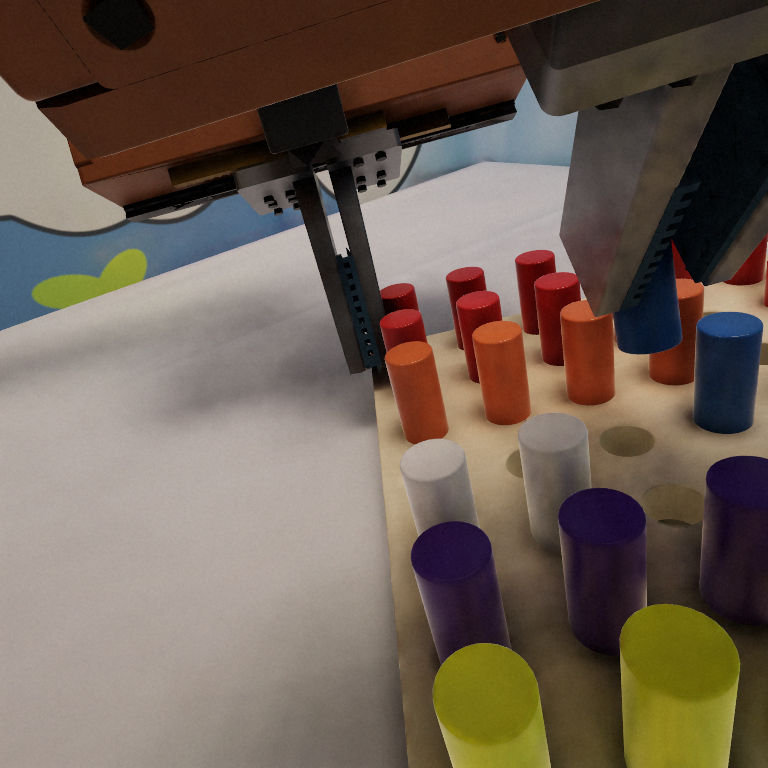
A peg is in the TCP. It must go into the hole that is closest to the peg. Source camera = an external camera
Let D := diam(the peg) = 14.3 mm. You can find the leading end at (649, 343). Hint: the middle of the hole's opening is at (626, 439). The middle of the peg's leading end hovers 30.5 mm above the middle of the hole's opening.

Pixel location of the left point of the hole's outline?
(599, 439)
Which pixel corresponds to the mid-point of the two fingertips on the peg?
(642, 253)
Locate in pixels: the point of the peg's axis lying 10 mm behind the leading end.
(644, 304)
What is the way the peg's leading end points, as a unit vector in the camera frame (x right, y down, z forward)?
[0.28, 0.91, 0.32]
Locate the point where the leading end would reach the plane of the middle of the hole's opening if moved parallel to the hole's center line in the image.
(649, 444)
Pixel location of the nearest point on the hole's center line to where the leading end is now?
(623, 341)
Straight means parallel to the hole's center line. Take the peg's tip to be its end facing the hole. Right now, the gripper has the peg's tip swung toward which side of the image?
Right
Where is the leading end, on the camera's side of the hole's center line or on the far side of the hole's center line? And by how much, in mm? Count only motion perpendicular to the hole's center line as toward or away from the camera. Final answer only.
1.6 mm to the camera's side
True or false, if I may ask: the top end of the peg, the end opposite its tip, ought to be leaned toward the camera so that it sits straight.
True
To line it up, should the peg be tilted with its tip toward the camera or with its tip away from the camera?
Tilt it 8° with its tip away from the camera.
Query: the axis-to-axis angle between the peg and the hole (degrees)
10
